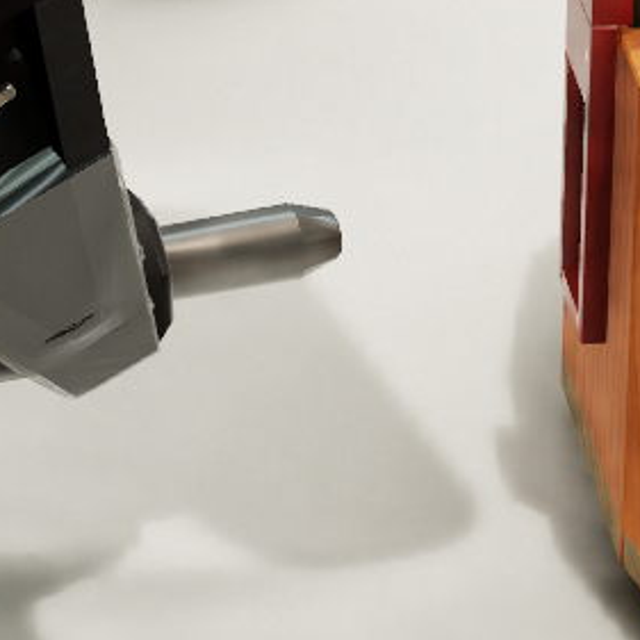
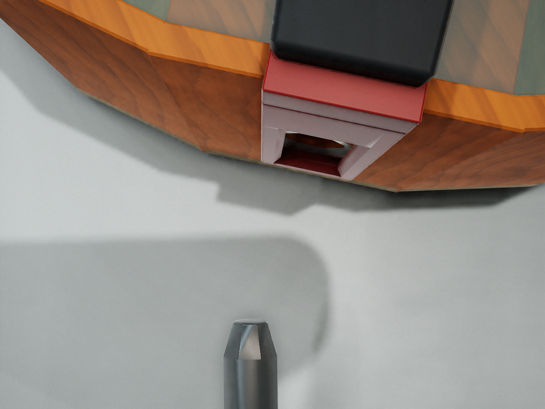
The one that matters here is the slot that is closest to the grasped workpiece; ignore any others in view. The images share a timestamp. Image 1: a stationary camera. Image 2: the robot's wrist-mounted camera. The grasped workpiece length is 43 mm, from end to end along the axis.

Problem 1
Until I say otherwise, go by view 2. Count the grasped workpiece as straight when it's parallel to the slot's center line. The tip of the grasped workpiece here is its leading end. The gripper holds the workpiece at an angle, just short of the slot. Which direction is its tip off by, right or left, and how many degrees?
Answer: Left, 12.1 degrees
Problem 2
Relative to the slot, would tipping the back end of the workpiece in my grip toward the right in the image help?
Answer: No
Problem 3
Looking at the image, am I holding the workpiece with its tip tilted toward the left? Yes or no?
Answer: Yes
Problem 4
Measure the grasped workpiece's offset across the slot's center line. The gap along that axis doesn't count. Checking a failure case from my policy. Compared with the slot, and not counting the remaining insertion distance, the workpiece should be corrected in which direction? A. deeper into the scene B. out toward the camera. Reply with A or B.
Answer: B
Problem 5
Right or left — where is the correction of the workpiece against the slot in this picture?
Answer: Right
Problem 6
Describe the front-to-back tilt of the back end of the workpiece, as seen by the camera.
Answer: Leaning away from the camera
